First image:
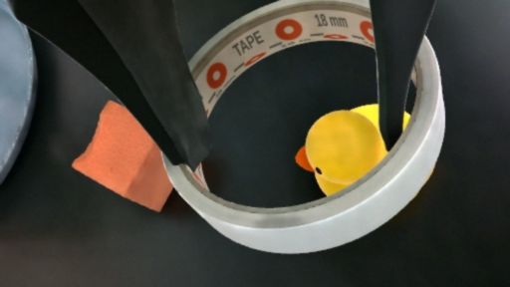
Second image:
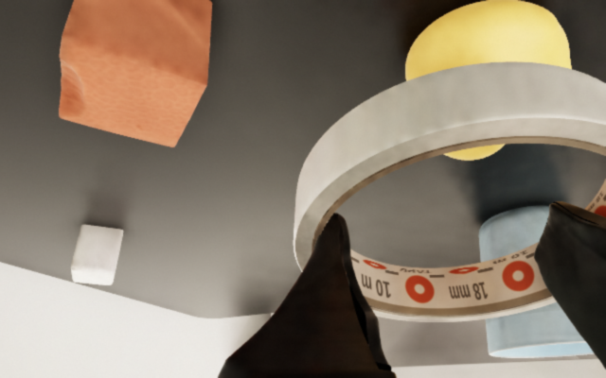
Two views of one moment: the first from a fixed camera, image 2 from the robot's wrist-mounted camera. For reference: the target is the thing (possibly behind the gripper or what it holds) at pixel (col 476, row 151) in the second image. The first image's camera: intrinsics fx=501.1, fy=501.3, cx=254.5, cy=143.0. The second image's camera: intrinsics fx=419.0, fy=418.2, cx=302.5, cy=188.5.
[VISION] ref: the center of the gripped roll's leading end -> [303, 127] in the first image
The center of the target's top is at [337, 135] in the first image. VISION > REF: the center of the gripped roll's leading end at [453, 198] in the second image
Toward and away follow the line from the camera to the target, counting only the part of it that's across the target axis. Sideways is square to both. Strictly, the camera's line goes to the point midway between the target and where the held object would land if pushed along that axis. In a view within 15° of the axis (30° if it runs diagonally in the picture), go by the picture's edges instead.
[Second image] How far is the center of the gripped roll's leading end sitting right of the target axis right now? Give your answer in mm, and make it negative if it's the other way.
-9

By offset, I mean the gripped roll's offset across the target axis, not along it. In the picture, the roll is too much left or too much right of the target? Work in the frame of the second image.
Too much left

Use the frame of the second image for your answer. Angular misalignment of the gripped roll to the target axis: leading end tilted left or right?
Left

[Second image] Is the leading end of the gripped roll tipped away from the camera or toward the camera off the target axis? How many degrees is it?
13 degrees away

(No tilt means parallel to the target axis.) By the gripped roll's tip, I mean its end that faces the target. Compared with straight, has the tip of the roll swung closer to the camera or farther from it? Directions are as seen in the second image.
farther

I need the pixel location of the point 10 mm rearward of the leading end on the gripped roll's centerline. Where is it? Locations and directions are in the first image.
[294, 109]

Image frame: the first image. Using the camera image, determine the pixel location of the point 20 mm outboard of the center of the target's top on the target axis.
[326, 113]

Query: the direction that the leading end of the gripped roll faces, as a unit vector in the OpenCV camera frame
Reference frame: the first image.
[0.36, 0.53, 0.77]

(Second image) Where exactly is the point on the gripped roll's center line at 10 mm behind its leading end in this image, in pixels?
[461, 227]

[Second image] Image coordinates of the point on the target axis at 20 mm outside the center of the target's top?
[491, 213]

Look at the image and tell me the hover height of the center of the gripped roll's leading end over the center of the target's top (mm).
15

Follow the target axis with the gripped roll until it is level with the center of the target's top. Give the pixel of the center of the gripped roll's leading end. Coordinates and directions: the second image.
[444, 154]

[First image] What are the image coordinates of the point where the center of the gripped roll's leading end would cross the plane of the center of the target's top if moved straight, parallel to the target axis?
[312, 141]
